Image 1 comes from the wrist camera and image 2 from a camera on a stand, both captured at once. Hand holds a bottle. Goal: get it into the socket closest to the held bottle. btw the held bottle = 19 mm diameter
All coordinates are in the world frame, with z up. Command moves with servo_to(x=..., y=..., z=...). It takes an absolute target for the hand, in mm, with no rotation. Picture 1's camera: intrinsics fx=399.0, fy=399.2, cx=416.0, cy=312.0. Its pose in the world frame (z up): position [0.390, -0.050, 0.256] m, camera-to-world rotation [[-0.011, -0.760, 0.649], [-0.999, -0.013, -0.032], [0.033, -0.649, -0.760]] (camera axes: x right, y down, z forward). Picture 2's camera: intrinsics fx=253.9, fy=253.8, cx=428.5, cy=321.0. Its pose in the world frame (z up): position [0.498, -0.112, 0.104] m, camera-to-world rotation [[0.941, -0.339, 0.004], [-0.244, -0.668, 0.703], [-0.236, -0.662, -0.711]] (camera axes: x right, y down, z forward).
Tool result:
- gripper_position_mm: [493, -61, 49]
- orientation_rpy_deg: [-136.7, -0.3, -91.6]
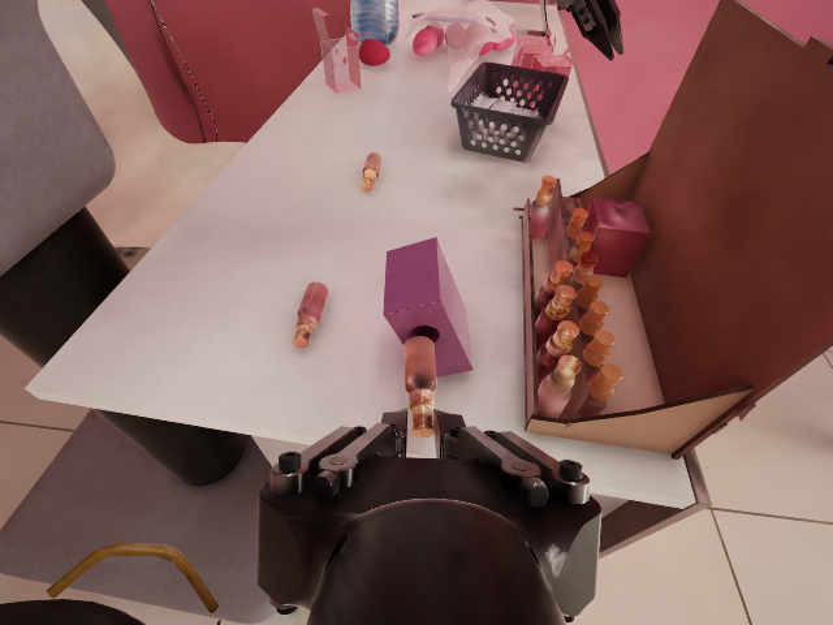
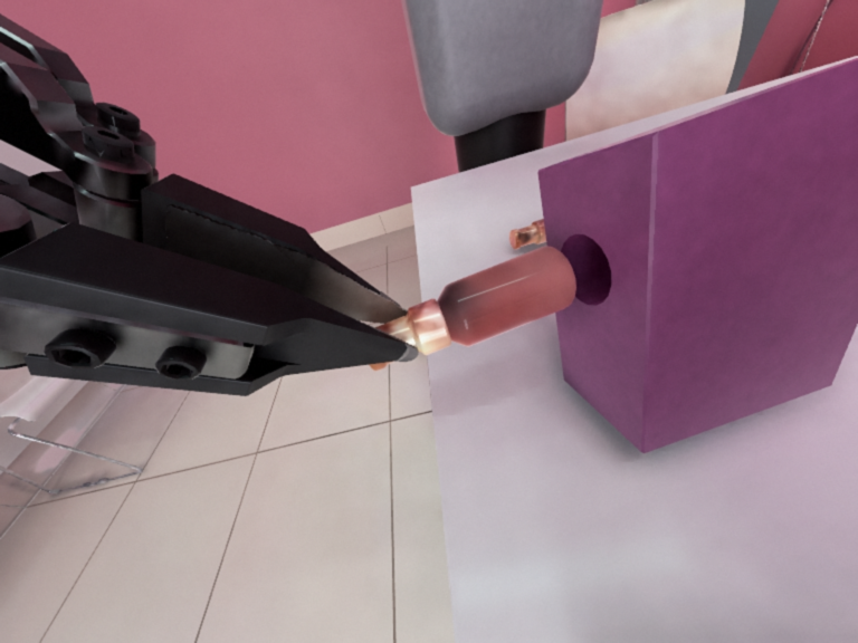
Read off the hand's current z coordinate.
49
